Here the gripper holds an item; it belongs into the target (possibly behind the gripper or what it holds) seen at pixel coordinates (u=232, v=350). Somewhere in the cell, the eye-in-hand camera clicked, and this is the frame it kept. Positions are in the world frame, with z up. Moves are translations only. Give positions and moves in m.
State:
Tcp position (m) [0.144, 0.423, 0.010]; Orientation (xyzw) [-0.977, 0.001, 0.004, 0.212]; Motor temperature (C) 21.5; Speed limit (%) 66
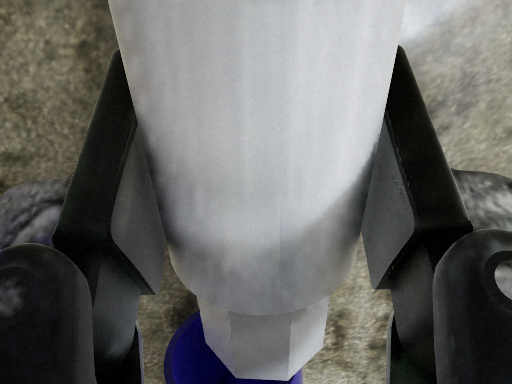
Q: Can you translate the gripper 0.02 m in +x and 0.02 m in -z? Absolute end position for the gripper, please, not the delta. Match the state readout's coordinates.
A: [0.164, 0.423, -0.010]
